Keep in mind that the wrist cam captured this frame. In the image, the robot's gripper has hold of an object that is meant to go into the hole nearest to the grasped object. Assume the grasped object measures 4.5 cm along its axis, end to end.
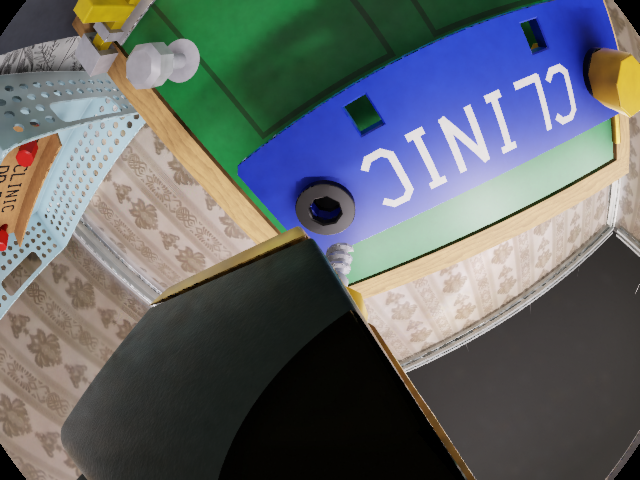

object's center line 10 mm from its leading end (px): x=336, y=265
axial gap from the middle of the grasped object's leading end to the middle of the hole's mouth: 10 mm
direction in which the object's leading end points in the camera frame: [0.21, -0.61, 0.77]
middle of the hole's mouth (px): x=325, y=211

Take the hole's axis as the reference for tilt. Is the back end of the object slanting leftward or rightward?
It slants leftward.

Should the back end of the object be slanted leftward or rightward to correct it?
It should be slanted rightward.

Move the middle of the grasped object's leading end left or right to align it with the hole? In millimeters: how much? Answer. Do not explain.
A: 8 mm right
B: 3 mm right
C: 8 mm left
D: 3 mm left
C

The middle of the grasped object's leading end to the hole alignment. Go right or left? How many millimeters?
left, 8 mm
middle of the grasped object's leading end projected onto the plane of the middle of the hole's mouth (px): x=341, y=233
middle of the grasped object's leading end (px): x=340, y=248

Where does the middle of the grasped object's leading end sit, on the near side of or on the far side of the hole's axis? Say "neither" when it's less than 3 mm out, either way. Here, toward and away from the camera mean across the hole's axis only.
far side
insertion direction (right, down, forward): [0.10, -0.62, 0.78]
